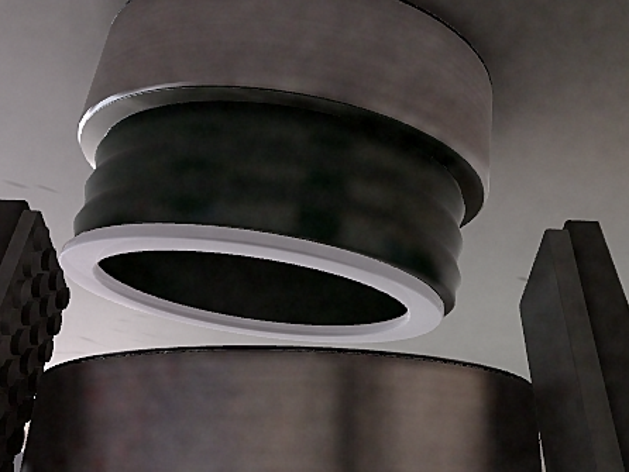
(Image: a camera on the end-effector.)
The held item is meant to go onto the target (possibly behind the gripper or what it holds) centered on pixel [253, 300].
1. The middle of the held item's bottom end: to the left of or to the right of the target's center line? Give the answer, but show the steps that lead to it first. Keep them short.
Leading end at (292,390), target at (253,300)
Gap along the axis ≈ 12.4 mm
Pushed straight on, it lands at (306,302)
Its miss has a component of 52.5 px right
Scale that way ≈ 6.55 px/mm
Offset = 52.5 / 6.55 = 8.0 mm
=> right

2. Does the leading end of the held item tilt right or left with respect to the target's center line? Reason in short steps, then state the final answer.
Leading end at (292,390)
10 mm back along its center line: (288,468)
If it were straight, that would be at (281,467)
The difference has a component of 7.3 px right
At about 7.3 px/mm, that's 7.3 / 7.3 = 1.0 mm
Its rear end leans asin(1.0 / 10) = 6° that way, so its leading end points left
=> left

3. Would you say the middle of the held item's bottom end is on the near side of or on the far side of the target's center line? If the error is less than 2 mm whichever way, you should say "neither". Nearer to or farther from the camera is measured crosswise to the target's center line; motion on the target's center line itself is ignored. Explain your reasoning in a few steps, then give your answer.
Leading end at (292,390), target at (253,300)
Gap along the axis ≈ 12.4 mm
Pushed straight on, it lands at (306,302)
Its miss has a component of 5.9 px to the near side
Scale that way ≈ 1.48 px/mm
Offset = 5.9 / 1.48 = 4.0 mm
=> near side

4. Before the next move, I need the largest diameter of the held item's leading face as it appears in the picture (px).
492

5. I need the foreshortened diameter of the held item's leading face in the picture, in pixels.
72

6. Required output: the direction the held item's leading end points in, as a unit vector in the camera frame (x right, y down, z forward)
[0.01, -0.86, 0.50]

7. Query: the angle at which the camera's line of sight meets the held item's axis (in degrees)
82

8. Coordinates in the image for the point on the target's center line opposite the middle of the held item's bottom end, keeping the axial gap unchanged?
(237,386)
